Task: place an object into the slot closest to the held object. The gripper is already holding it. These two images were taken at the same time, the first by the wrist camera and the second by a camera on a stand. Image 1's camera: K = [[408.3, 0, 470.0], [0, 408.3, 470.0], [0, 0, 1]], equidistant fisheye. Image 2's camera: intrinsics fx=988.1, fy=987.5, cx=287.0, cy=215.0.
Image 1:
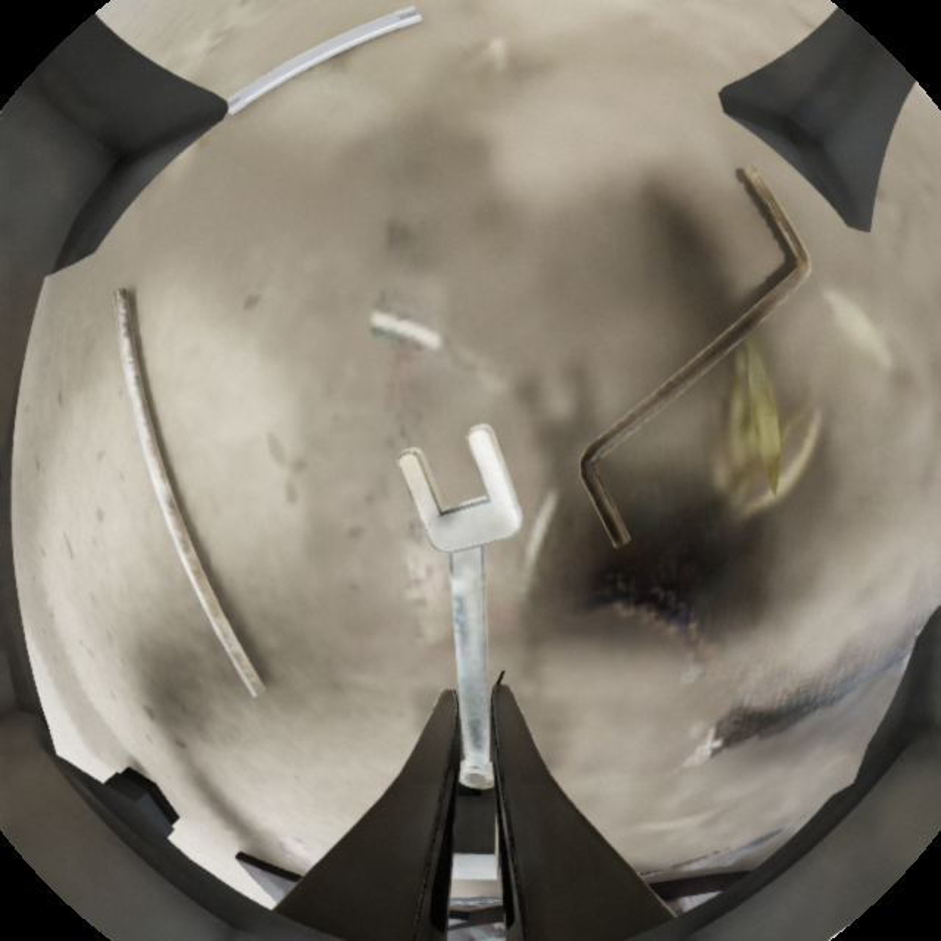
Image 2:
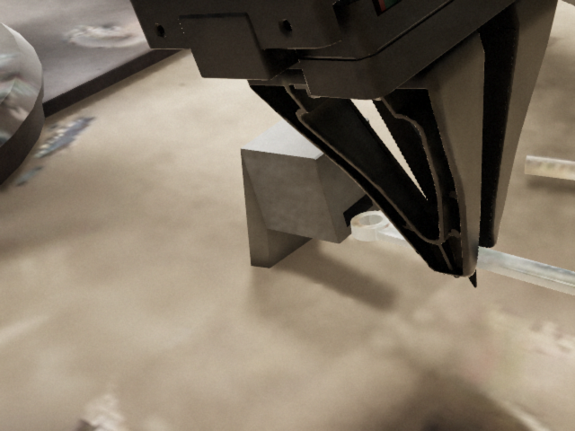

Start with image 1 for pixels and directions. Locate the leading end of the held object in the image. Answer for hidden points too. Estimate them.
(478, 783)

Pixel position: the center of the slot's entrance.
(460, 789)

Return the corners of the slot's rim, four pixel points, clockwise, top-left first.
(440, 782), (481, 783), (481, 796), (438, 794)

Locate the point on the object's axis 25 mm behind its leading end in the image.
(475, 739)

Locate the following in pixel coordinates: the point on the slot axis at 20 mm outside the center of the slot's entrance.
(454, 759)

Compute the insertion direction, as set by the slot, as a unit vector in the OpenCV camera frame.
[0.07, 0.95, 0.31]

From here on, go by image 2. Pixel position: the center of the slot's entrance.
(358, 209)

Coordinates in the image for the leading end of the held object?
(356, 221)

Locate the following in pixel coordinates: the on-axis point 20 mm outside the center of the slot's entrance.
(409, 218)

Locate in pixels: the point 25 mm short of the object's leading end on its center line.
(421, 239)

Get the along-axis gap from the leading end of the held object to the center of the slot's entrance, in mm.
4

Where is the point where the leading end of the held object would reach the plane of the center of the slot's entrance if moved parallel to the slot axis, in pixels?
(347, 219)

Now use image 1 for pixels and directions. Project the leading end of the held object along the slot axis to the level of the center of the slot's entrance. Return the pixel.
(478, 788)

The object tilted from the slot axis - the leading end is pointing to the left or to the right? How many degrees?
2.2 degrees left

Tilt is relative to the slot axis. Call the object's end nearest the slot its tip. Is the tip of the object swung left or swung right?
It's swung left.

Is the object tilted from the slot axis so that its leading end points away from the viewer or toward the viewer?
toward

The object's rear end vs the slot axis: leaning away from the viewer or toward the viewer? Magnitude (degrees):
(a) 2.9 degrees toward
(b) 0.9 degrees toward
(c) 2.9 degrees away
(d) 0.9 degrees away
c

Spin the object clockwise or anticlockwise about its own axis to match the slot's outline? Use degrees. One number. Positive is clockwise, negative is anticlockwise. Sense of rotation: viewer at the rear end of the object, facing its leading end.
-6.9

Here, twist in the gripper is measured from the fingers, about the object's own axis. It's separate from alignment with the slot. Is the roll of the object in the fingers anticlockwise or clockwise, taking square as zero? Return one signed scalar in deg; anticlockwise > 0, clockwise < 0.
-8.9

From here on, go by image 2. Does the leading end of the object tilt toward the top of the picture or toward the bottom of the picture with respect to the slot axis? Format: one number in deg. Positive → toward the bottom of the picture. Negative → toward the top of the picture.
-3.6

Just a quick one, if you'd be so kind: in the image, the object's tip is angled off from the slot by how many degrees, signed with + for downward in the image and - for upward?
-3.6°
